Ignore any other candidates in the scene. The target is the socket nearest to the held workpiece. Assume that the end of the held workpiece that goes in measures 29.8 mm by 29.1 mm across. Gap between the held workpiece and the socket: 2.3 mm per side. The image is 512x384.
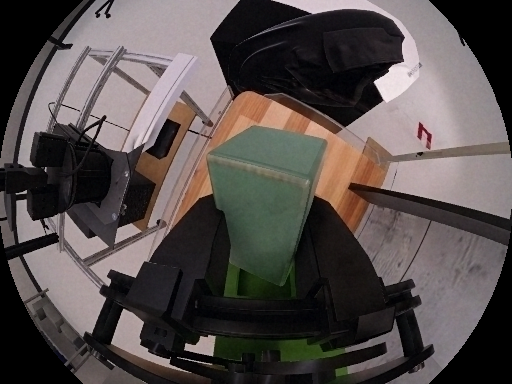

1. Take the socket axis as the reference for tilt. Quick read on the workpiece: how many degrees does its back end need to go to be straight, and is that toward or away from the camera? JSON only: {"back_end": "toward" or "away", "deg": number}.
{"back_end": "away", "deg": 3}

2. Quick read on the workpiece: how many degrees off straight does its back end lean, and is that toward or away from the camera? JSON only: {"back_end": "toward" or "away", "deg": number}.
{"back_end": "toward", "deg": 3}

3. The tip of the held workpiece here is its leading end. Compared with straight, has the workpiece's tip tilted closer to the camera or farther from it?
Farther from the camera.

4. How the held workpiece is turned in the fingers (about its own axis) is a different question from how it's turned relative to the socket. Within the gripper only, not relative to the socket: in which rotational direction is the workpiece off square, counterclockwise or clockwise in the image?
Clockwise

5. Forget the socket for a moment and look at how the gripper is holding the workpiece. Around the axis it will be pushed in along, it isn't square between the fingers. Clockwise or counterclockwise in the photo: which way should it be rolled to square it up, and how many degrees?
counterclockwise, 25 degrees

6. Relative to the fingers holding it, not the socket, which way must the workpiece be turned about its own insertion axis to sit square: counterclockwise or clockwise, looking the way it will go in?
Counterclockwise

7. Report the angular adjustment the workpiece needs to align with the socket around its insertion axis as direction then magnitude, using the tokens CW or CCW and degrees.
CCW 25

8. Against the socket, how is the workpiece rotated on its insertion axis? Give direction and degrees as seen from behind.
Clockwise 25°
